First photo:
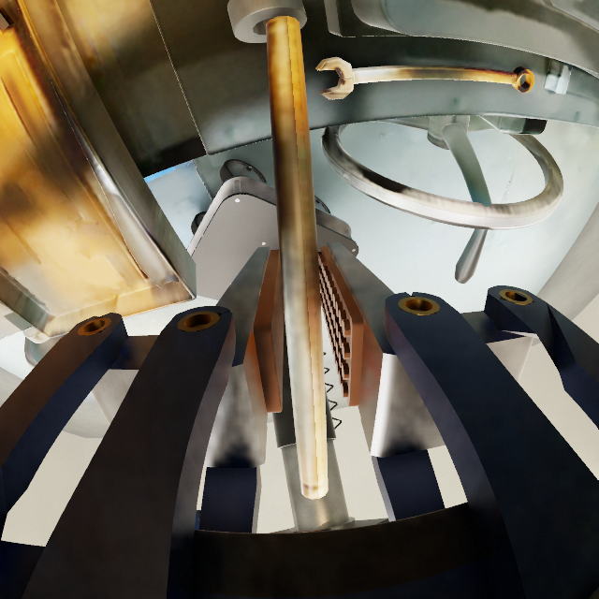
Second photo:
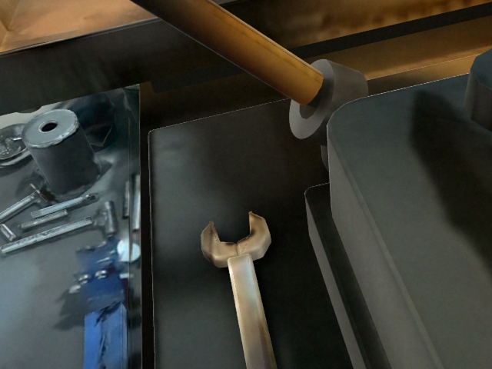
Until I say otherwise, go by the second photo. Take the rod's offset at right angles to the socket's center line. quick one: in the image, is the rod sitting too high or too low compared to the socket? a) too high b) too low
a
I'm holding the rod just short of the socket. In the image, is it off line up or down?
up
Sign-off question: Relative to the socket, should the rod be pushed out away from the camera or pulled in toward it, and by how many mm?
Out away from the camera, 6.0 mm
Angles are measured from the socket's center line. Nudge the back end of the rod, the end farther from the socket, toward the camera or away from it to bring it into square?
Toward the camera
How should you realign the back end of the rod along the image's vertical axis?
Tilt it down
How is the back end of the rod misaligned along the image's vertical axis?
Tilted up
